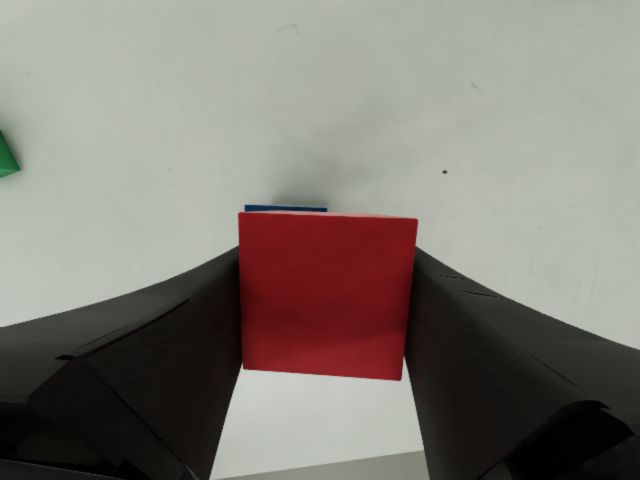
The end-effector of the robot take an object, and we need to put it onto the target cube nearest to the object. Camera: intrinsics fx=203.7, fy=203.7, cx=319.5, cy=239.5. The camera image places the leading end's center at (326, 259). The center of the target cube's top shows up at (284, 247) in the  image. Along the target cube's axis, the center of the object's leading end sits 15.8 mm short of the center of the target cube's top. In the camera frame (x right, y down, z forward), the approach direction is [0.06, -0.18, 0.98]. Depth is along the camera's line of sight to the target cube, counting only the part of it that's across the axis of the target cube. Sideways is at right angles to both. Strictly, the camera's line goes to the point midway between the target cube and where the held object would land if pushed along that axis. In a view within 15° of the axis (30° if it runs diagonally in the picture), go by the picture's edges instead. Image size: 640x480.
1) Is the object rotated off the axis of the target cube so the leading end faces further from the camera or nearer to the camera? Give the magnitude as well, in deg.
2.0° further

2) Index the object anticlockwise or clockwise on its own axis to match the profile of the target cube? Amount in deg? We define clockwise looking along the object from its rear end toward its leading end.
0.3° clockwise

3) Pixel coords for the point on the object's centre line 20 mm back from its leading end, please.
(325, 270)

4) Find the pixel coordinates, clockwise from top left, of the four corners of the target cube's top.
(243, 204), (327, 207), (324, 288), (245, 283)

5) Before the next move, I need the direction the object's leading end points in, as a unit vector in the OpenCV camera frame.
[0.05, -0.15, 0.99]

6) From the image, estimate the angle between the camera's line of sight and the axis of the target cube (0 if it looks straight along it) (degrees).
18.1

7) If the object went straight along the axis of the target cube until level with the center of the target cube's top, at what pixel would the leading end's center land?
(327, 252)

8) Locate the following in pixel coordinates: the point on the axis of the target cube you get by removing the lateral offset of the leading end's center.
(278, 253)
